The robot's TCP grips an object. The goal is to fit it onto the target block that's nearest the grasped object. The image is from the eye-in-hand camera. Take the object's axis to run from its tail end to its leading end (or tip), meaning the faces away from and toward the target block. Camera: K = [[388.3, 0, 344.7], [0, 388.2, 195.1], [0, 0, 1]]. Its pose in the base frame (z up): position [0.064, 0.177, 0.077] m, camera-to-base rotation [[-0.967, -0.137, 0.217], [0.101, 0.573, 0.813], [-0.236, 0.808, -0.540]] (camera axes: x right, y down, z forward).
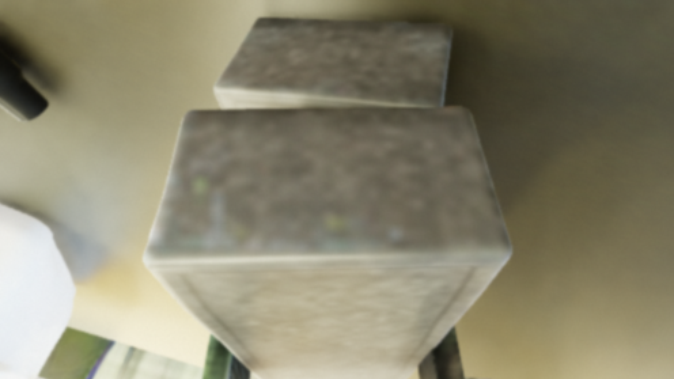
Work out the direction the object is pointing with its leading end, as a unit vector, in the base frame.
[0.26, -0.02, -0.96]
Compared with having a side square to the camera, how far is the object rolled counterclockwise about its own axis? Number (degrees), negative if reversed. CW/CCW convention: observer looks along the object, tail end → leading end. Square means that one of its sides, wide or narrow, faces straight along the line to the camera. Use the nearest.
0
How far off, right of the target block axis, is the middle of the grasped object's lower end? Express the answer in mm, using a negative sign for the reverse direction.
-3.2
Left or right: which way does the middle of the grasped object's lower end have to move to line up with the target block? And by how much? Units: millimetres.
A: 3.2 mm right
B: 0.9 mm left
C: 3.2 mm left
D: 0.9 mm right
A
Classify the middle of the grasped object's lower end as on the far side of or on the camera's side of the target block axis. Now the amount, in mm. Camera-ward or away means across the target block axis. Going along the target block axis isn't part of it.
camera's side, 6.7 mm
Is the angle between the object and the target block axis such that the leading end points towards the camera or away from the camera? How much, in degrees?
away, 2°
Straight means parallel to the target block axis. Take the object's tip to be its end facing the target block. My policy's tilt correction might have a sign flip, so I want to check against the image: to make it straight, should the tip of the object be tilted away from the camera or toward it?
The tip should be tilted toward the camera.
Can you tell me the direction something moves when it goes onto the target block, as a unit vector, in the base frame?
[0.00, 0.00, -1.00]
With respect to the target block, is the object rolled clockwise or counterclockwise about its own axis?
clockwise
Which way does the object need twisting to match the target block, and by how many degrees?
Counterclockwise, 7°
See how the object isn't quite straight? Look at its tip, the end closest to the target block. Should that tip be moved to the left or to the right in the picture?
Right
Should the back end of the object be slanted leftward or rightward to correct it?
It should be slanted leftward.
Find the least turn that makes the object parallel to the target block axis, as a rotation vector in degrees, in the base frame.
[1, 15, 0]
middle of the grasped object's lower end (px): (333, 259)
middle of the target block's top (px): (347, 242)
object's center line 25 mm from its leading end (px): (334, 343)
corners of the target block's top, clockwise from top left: (206, 84), (446, 105), (415, 318), (309, 296)
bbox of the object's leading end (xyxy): [182, 101, 471, 321]
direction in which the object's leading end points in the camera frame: [-0.03, -0.83, 0.56]
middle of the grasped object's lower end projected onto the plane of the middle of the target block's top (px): (340, 231)
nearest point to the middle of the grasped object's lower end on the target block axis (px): (340, 269)
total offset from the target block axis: 7.4 mm
